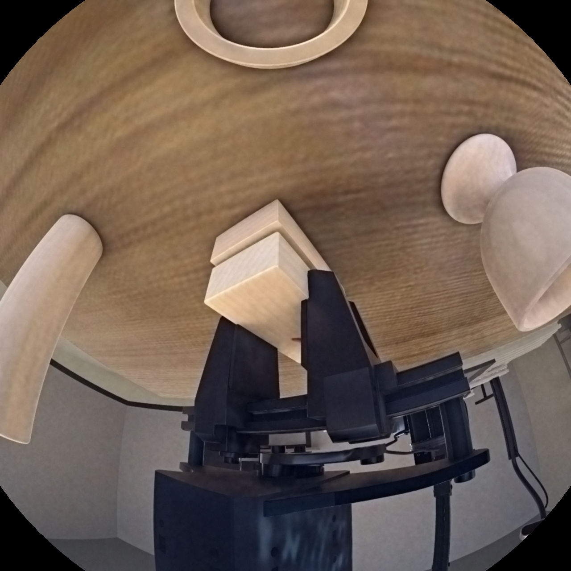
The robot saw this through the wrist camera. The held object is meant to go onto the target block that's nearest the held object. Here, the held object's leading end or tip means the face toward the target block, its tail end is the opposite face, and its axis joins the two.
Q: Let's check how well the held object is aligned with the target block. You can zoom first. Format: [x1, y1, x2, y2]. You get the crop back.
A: [110, 160, 350, 400]
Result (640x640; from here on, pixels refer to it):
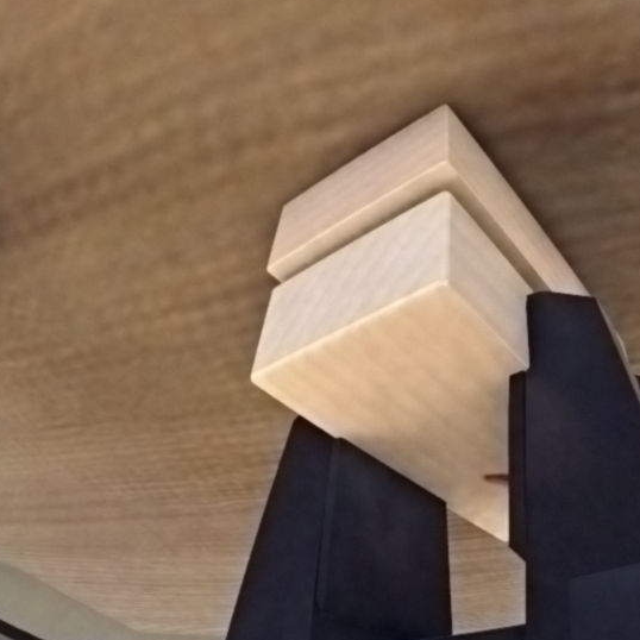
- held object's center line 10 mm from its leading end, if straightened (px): [485, 419]
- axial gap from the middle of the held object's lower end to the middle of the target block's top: 0.2 cm
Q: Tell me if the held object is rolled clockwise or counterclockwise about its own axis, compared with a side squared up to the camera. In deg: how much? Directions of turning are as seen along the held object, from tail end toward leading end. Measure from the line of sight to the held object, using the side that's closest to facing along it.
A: 32° counterclockwise
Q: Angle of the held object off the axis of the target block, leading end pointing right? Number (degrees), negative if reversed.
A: 1
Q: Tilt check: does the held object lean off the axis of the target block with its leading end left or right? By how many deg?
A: 1° right
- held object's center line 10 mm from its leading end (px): [483, 419]
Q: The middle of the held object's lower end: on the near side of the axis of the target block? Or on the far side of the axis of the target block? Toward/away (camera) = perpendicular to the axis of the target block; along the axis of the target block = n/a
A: far side
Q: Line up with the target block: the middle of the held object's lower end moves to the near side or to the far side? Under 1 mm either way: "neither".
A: near side
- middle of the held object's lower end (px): [481, 364]
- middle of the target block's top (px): [478, 346]
